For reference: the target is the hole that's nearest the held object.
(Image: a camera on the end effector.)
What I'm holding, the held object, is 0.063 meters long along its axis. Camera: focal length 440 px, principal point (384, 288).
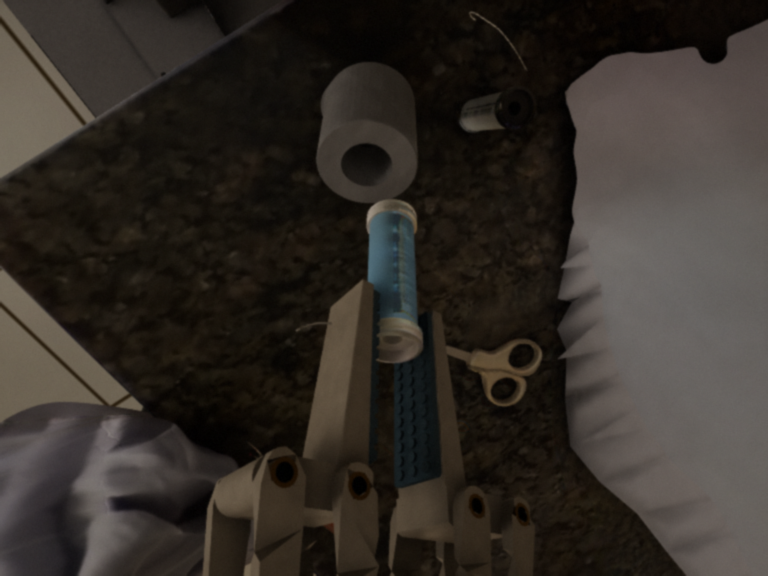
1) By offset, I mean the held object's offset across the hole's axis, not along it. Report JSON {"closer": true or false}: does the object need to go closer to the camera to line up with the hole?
{"closer": true}
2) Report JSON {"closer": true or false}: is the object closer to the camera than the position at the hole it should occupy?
{"closer": false}
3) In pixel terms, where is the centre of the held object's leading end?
(392, 217)
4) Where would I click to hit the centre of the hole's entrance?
(367, 165)
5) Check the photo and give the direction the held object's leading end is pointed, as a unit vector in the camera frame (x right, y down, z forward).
[0.01, -0.80, 0.60]
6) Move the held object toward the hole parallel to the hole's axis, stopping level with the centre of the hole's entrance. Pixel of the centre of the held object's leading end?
(392, 168)
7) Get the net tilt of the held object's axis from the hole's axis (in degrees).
0°
